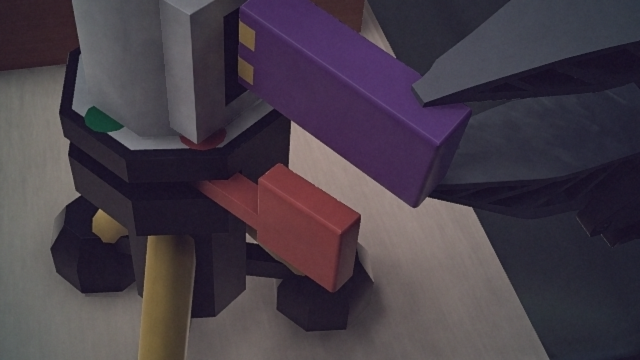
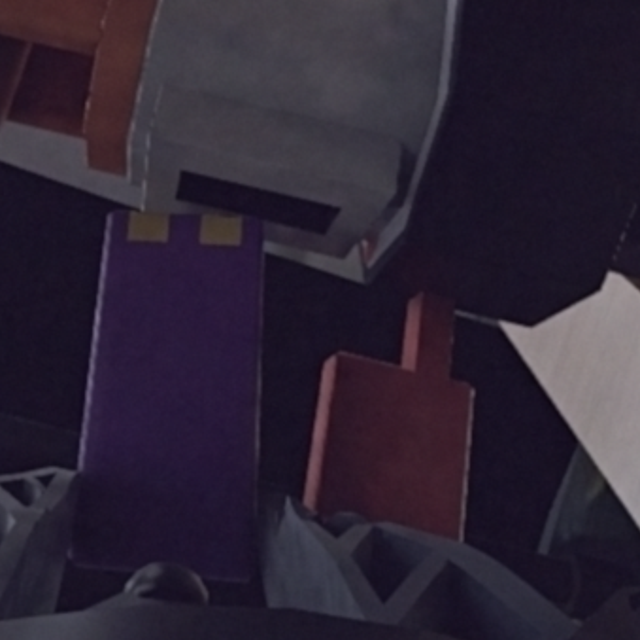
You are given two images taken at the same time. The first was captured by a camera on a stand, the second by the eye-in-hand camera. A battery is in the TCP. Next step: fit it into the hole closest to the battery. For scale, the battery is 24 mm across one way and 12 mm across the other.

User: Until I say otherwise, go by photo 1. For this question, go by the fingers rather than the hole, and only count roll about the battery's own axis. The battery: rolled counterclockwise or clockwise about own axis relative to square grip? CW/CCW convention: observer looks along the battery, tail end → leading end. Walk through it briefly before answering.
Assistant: Across its leading end, its midline runs from (235, 46) to (273, 15)
Square in the fingers, that would run from (235, 43) to (272, 18)
So it's rolled about 8° counterclockwise
Final answer: counterclockwise
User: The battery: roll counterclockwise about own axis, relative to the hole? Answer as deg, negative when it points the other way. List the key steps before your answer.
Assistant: Across its leading end, its midline runs from (235, 46) to (273, 15)
Matched to the hole, that would run from (235, 43) to (272, 18)
So it's rolled about 8° counterclockwise
Final answer: +8
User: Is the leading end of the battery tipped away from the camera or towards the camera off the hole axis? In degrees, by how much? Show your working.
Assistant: If it were straight, the battery would be seen about 58° from end-on
It's seen about 65° from end-on
Its tail end leans 65 - 58 = 7° away from the camera, so its leading end points towards the camera
Final answer: towards, 7°
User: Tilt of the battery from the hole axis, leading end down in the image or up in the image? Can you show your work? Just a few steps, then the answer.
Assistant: Leading end at (254, 30)
30 mm back along its center line: (367, 109)
If it were straight, that would be at (368, 94)
The difference has a component of 13.2 px down in the image
At about 5.05 px/mm, that's 13.2 / 5.05 = 2.6 mm
Its tail end leans asin(2.6 / 30) = 5° that way, so its leading end points up in the image
Final answer: up
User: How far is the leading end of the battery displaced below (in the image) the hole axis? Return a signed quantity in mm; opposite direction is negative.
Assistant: -4.8
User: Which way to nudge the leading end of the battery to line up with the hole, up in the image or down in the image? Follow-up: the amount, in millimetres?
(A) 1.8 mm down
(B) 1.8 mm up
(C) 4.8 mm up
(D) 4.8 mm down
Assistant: D
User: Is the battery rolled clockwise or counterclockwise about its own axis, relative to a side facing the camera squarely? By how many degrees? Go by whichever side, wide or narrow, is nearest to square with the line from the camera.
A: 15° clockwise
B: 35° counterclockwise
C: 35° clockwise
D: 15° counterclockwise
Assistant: C
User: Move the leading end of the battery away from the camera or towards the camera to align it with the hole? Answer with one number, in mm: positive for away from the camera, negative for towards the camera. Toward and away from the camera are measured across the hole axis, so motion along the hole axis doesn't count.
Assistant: +8.6
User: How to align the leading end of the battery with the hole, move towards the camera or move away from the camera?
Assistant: away
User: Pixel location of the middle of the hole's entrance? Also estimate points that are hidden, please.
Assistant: (244, 50)
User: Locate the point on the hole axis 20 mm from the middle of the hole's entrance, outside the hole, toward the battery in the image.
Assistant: (314, 90)
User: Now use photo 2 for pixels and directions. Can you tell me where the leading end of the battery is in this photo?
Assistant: (188, 225)
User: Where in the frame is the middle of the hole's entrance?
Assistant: (255, 203)
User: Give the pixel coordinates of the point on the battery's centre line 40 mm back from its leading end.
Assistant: (168, 500)
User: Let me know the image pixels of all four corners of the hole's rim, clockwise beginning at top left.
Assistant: (179, 168), (344, 207), (325, 236), (174, 200)
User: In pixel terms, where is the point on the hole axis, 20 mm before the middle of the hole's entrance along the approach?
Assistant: (230, 327)
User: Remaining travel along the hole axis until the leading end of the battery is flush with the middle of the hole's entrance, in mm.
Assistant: 5.2 mm
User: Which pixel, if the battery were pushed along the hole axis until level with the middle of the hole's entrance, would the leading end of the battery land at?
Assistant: (195, 195)
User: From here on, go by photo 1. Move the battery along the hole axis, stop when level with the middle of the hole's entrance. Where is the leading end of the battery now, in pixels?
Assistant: (236, 20)
